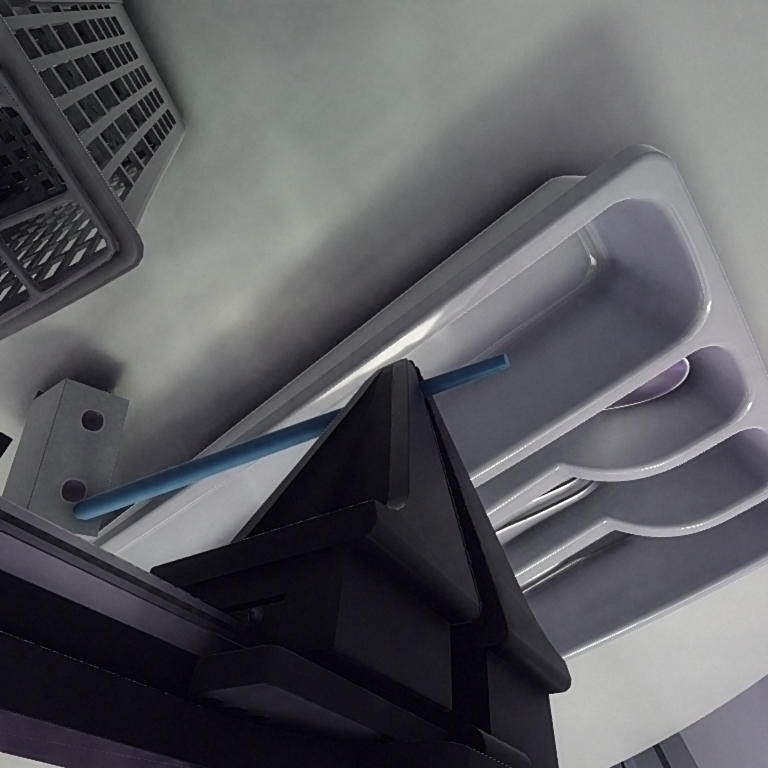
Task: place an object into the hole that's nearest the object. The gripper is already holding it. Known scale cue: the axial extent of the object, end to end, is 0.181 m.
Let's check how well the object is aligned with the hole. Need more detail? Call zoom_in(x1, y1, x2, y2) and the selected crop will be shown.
zoom_in(30, 430, 150, 550)
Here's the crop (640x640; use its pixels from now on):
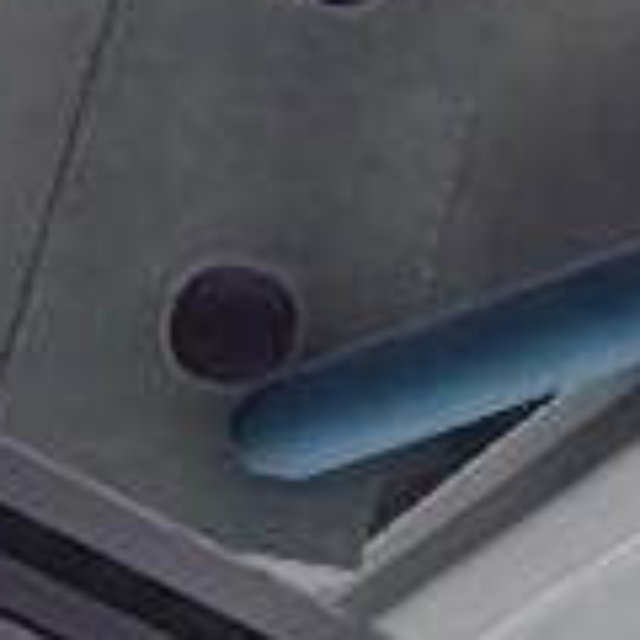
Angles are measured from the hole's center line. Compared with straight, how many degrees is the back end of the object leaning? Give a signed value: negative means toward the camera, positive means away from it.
+6.0°
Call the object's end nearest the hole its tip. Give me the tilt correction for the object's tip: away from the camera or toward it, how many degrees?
Away from the camera, 6.0°
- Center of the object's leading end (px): [277, 431]
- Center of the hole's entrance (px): [234, 325]
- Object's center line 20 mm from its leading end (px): [435, 375]
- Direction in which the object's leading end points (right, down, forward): [-0.82, 0.31, 0.48]
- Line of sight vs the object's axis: 30.7 deg
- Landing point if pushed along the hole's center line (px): [266, 435]
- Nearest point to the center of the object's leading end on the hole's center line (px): [245, 320]
